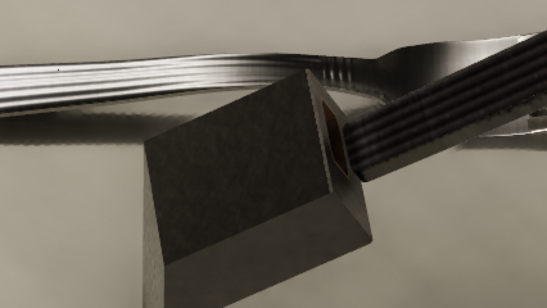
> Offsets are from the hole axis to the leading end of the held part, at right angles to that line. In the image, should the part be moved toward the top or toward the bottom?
Top

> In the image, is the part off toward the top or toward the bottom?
Bottom
